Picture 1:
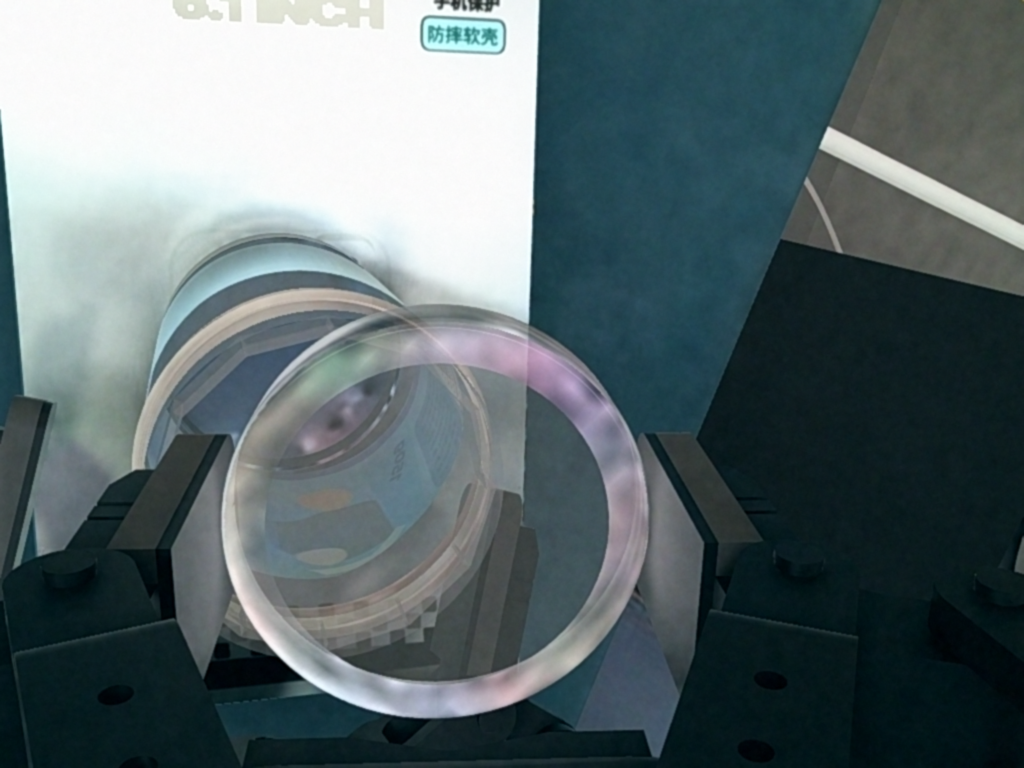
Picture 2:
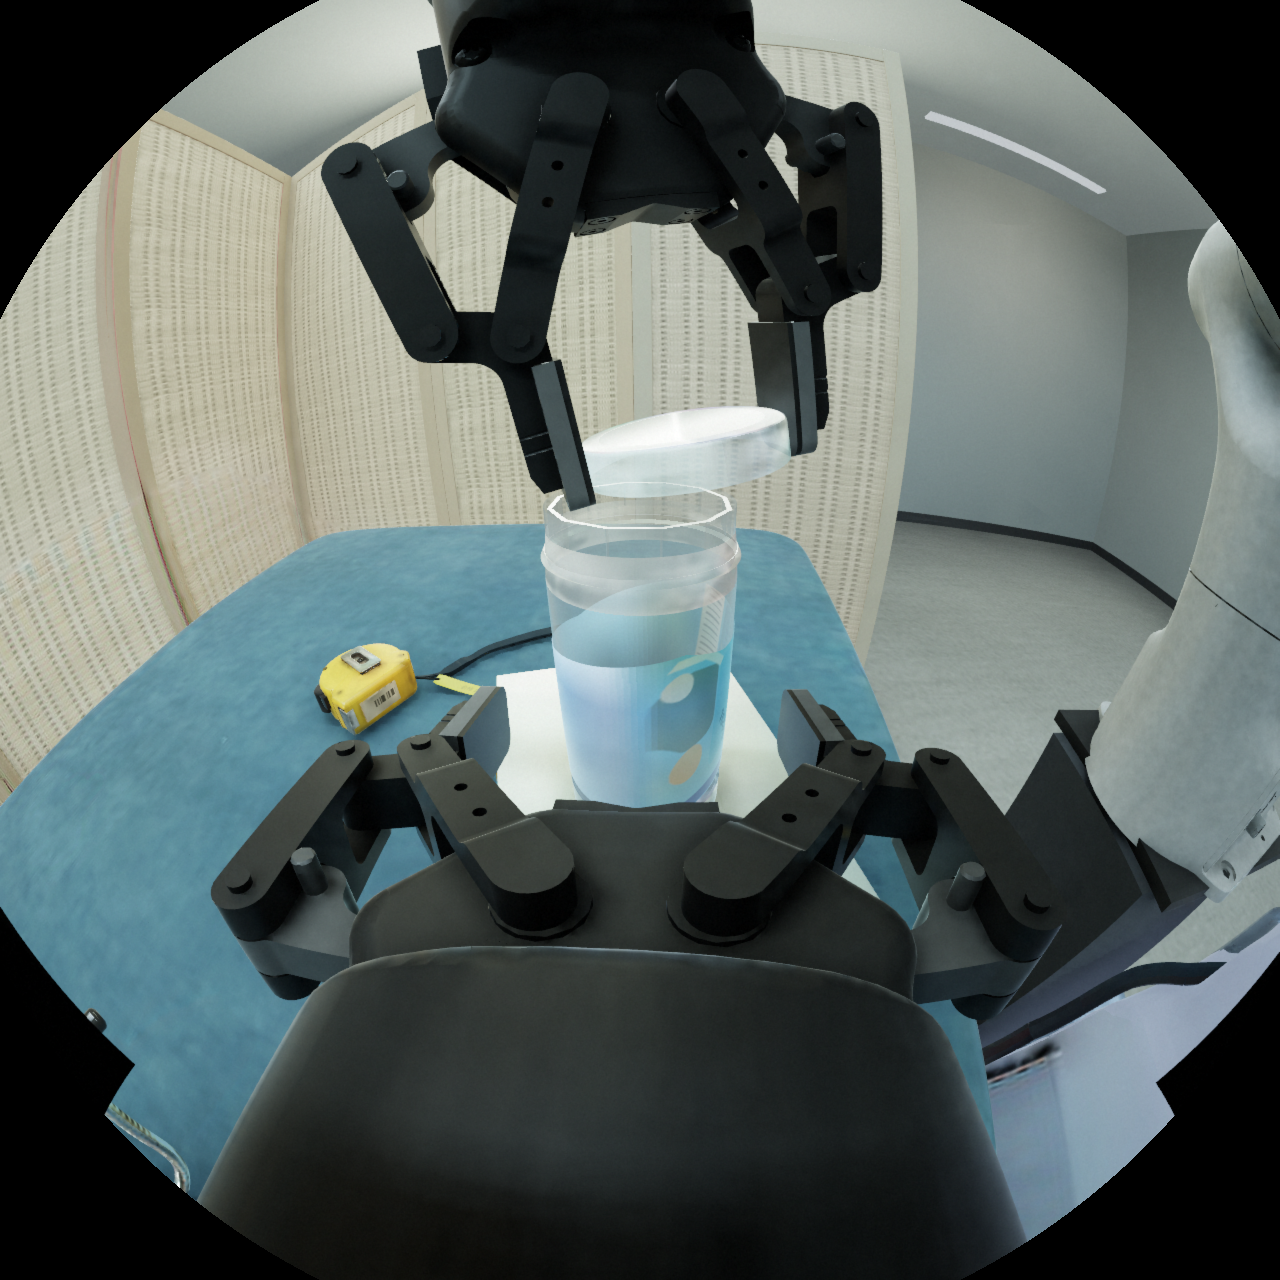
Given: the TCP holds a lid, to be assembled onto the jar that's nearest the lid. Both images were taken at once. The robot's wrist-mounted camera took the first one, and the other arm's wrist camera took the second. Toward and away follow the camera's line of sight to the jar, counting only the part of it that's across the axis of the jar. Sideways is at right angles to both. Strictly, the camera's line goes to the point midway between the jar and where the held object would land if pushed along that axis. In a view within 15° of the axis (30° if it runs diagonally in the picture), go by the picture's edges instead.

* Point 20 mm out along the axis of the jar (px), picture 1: x=346, y=542
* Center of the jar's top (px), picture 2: x=639, y=500
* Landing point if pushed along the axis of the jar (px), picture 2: x=687, y=497
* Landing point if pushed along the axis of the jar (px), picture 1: x=424, y=478
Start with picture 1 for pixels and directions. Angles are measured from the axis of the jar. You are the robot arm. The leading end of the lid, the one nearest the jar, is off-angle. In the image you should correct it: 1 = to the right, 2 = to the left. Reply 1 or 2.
2
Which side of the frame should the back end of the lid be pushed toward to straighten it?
Right
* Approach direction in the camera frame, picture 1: [-0.27, -0.24, 0.93]
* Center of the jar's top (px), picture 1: x=328, y=490
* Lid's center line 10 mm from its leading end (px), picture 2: x=682, y=427
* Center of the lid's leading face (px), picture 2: x=688, y=462
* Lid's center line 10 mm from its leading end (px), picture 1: x=439, y=528
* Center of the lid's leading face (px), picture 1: x=438, y=501
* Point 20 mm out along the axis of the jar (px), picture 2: x=637, y=427
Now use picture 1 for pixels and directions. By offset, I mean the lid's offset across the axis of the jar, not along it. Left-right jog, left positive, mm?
13 mm
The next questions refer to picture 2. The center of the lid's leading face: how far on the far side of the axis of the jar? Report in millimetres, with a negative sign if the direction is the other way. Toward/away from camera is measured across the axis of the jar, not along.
5
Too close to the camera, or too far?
Too far.
